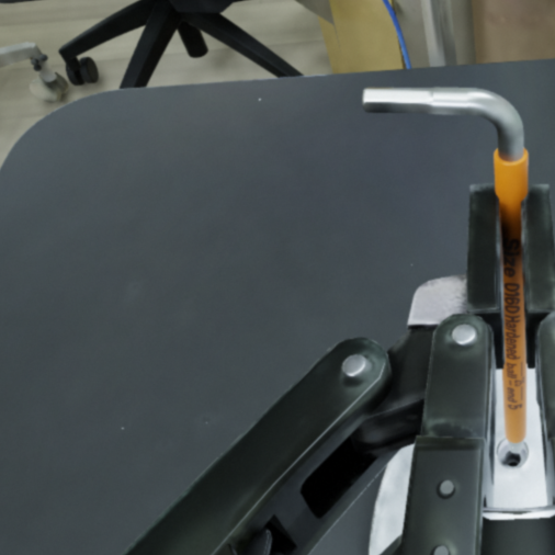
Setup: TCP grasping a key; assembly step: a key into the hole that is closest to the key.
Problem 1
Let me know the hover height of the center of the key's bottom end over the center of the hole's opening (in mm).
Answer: 31.0 mm
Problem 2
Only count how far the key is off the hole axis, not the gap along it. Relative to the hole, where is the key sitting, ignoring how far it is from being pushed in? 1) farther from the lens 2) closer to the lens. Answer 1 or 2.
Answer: 2
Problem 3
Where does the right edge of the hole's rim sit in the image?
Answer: [527, 451]
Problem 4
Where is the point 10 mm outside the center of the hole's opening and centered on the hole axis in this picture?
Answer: [511, 442]
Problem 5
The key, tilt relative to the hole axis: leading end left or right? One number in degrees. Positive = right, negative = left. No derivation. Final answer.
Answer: -1
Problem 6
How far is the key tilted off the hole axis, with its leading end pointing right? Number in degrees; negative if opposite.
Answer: -1
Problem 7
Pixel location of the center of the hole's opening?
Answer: [512, 452]
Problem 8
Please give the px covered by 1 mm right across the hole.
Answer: 2.5
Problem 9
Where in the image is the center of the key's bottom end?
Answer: [515, 448]
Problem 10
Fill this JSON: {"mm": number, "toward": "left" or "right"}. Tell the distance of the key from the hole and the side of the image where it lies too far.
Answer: {"mm": 1.4, "toward": "right"}
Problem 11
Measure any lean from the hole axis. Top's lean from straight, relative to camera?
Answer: 5° away from the camera.
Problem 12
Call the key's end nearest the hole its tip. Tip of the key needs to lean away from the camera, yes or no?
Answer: Yes
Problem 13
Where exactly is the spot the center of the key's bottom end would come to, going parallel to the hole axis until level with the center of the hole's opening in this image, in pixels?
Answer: [517, 477]
